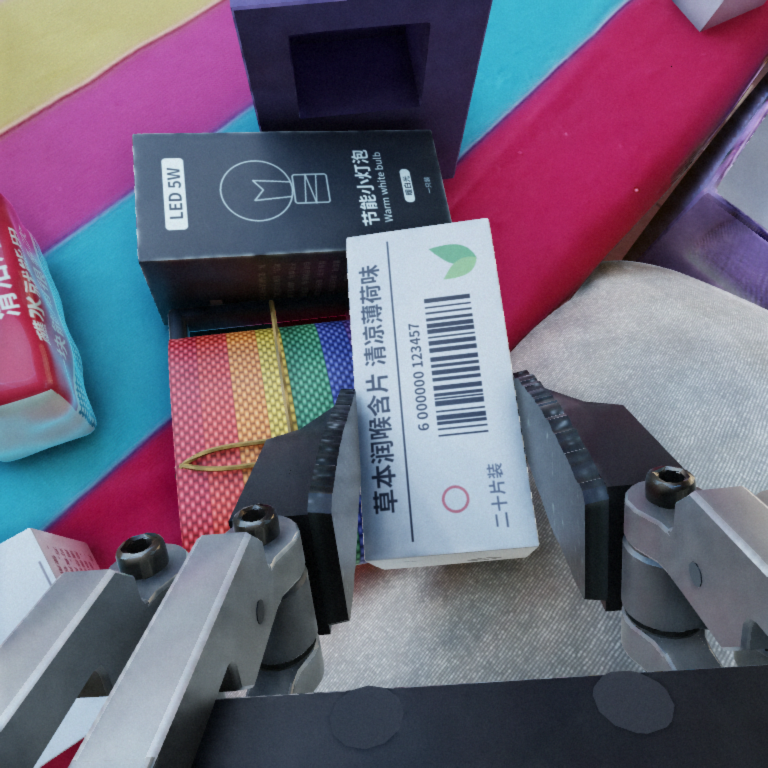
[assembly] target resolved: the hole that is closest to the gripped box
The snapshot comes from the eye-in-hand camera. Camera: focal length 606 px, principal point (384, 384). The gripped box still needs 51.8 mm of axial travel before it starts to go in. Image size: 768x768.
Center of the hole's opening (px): (360, 74)
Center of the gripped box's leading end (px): (420, 256)
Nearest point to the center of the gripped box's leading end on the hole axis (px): (390, 245)
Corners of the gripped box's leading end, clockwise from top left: (345, 235), (488, 215), (485, 274), (363, 289)
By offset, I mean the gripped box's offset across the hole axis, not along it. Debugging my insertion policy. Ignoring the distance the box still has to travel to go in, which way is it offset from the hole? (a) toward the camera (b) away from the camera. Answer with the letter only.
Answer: b
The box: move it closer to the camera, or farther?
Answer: Closer
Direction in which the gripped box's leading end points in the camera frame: [-0.07, -0.93, 0.35]
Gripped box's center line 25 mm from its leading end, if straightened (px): (437, 348)
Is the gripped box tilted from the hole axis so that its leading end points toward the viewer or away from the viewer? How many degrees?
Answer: Away, 3.7°
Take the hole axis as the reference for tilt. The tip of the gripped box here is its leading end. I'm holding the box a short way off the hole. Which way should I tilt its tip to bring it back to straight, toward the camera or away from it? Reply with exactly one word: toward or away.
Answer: toward
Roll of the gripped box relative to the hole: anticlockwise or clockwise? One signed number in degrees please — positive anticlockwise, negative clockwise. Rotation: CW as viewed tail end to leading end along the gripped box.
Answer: 8.8
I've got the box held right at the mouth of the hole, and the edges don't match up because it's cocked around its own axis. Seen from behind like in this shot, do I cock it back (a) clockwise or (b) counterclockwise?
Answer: a
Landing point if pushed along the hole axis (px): (388, 90)
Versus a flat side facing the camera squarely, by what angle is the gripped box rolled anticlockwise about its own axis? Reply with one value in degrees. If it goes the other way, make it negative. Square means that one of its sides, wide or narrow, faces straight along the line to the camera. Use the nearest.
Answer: 1.0
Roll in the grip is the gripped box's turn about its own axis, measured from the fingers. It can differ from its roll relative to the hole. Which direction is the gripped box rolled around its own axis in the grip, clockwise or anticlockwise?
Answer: Anticlockwise
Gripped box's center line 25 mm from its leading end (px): (430, 347)
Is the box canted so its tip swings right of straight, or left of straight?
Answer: Right
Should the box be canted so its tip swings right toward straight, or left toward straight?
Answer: Left
